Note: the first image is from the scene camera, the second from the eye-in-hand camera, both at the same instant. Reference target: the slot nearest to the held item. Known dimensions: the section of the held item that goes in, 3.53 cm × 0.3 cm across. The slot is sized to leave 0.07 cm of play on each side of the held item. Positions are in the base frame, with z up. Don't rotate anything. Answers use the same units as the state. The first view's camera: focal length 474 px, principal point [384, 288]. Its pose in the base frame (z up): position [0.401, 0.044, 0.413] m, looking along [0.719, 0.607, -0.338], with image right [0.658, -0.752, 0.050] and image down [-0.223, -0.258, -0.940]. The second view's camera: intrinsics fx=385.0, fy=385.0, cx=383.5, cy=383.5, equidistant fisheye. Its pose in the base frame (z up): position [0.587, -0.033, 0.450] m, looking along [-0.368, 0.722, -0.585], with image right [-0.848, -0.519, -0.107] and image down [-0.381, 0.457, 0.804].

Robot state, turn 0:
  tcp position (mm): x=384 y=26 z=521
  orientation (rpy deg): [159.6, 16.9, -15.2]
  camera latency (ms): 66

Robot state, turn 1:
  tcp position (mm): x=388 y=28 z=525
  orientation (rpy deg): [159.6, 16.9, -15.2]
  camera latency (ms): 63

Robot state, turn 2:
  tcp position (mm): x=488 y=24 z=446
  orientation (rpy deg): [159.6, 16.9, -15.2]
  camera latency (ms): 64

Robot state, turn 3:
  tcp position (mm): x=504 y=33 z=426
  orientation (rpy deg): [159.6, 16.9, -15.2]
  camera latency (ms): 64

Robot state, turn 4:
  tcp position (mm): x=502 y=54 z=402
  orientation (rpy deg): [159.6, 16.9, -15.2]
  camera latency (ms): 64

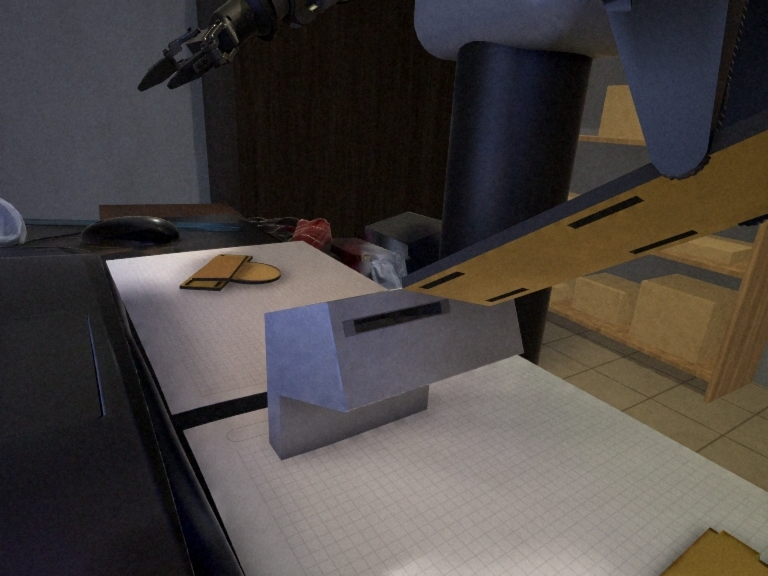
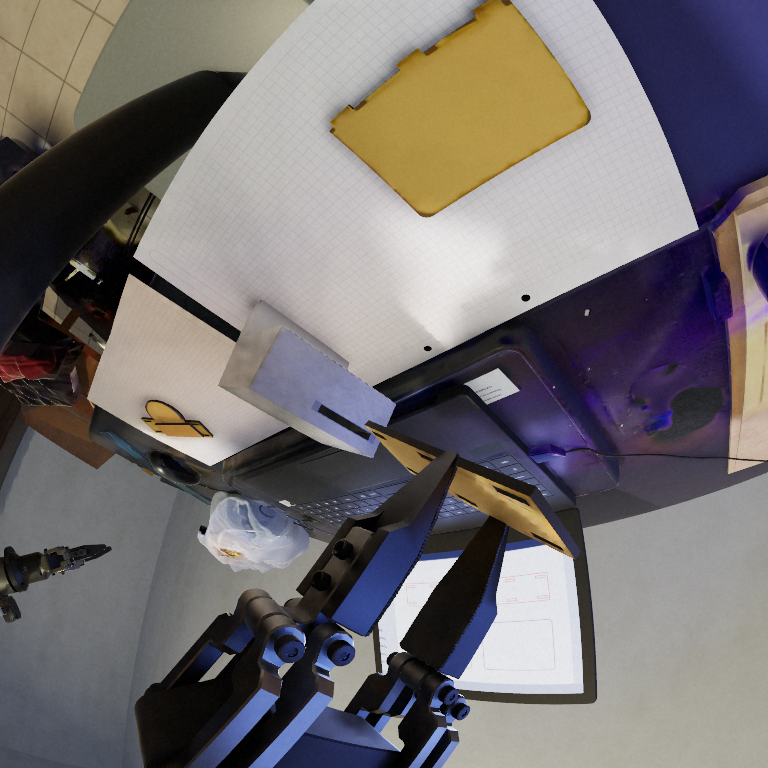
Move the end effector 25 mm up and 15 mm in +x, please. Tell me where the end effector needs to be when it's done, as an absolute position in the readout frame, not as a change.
x=517 y=54 z=427
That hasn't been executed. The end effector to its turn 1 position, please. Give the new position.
x=388 y=28 z=525
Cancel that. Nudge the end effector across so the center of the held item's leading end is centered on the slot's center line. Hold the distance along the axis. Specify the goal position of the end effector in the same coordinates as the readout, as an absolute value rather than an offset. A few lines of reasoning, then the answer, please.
Now at x=502 y=54 z=402
Move by x=5 y=-4 z=-5
x: 502 + 5 = 507
y: 54 - 4 = 50
z: 402 - 5 = 397
Answer: x=507 y=50 z=397
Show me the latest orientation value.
[159.6, 16.9, -15.2]
